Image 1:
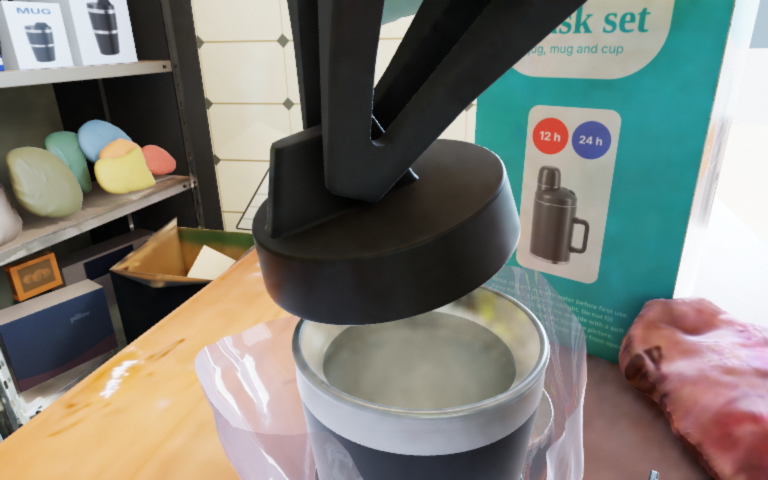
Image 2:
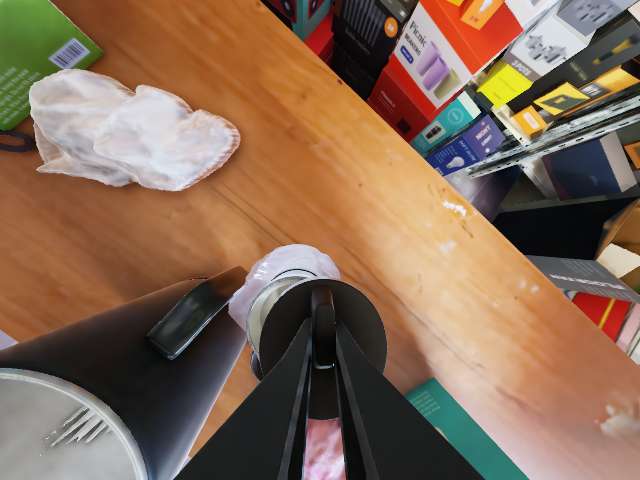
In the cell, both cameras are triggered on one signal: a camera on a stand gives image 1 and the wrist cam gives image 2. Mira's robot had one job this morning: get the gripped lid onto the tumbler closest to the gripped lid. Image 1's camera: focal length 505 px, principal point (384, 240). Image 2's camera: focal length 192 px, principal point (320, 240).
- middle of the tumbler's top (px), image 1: (418, 327)
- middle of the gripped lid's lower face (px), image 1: (388, 240)
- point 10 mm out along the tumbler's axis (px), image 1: (418, 295)
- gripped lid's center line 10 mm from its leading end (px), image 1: (381, 211)
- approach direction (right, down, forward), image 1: [0.02, 0.93, 0.37]
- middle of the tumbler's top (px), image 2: (295, 324)
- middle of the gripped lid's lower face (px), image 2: (322, 336)
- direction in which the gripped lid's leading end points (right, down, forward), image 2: [-0.06, 0.23, 0.97]
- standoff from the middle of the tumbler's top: 19.7 mm
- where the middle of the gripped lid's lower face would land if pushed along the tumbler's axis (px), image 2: (319, 322)
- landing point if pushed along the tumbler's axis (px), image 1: (389, 300)
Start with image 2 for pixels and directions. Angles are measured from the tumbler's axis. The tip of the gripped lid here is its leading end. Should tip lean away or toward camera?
toward
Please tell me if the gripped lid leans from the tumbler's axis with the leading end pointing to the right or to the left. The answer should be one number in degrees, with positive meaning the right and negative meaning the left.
+1.3
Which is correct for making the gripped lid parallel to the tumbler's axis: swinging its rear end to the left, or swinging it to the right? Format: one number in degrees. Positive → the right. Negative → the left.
+1.3
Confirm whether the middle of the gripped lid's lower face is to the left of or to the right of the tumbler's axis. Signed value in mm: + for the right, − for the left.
+17.5
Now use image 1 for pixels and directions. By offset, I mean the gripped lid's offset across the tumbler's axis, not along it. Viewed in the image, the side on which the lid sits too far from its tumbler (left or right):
Left
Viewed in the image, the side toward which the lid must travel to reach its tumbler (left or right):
Right
